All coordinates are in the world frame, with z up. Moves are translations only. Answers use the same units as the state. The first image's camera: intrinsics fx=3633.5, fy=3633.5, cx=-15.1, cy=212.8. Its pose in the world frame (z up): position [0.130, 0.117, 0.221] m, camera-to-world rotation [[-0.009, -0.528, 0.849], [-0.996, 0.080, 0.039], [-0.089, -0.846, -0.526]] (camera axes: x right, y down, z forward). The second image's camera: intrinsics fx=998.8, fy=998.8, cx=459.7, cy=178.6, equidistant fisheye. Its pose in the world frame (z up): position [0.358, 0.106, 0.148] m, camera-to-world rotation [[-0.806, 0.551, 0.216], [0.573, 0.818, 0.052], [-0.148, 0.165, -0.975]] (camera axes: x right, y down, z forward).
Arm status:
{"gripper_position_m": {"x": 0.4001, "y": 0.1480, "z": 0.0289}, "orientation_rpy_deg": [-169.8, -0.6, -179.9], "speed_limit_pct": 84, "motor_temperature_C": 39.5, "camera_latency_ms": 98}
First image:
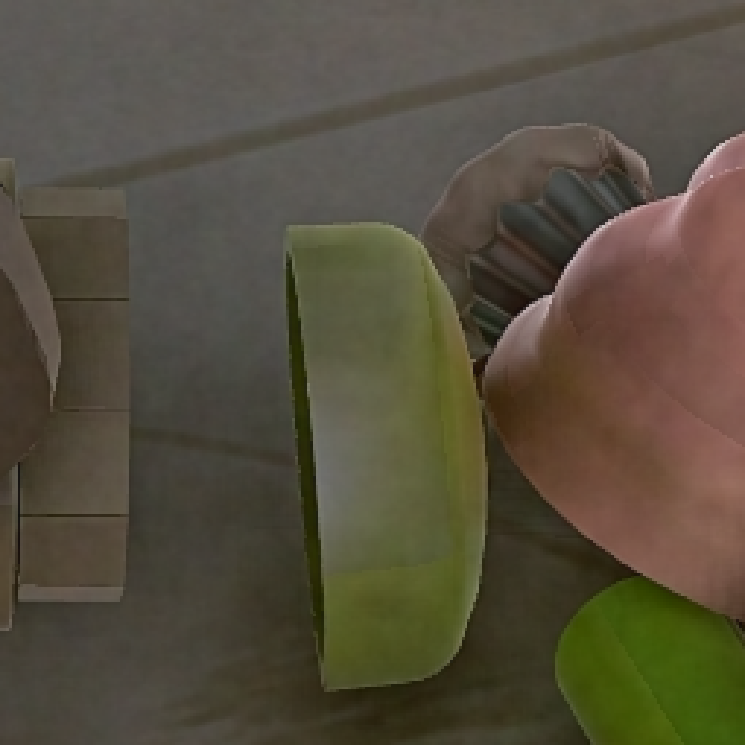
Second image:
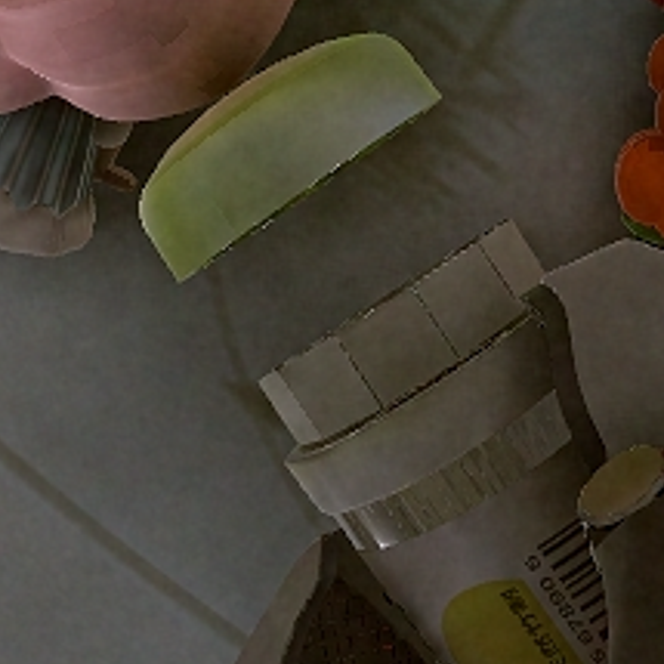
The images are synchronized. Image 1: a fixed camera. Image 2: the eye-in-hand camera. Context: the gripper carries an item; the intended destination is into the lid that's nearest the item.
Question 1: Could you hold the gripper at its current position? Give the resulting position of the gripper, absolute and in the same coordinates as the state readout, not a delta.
{"x": 0.4001, "y": 0.1480, "z": 0.0289}
